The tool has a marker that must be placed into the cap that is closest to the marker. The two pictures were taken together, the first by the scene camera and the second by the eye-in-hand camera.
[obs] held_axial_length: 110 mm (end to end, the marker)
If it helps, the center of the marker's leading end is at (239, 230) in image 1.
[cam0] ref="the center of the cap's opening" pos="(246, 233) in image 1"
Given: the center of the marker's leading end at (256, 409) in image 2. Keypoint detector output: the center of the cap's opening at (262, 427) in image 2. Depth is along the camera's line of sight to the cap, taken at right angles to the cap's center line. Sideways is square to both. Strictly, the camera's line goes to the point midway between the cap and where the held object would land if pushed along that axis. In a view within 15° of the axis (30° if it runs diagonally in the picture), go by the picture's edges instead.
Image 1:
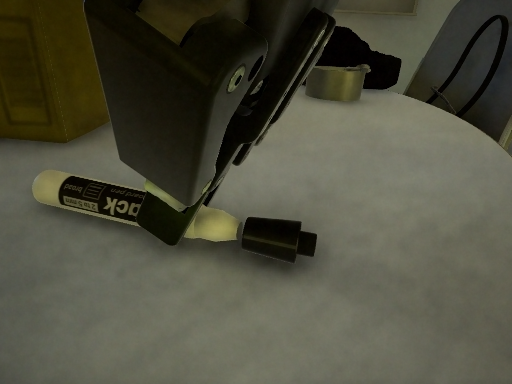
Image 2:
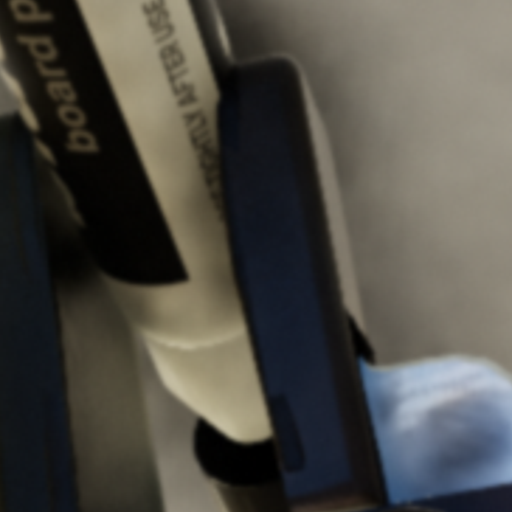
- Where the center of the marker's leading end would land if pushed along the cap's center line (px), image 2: (267, 428)
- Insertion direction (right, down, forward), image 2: [0.26, 0.71, 0.65]
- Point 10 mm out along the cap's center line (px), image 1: (225, 229)
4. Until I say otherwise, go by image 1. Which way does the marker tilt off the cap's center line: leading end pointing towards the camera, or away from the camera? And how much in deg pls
Towards, 4.3°
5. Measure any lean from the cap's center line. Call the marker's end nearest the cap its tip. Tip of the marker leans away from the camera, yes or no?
No
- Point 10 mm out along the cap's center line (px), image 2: (228, 368)
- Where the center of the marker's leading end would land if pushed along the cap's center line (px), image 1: (247, 232)
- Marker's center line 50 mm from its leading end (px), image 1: (143, 208)
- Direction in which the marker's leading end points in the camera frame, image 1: [0.95, 0.18, -0.26]
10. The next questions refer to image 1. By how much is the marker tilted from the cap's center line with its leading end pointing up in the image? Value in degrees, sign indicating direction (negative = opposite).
-2.8
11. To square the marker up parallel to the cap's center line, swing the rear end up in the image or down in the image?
Down
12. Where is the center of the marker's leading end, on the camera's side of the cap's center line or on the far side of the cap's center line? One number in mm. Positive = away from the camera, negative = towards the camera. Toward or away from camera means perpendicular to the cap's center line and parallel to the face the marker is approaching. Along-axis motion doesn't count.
0.2
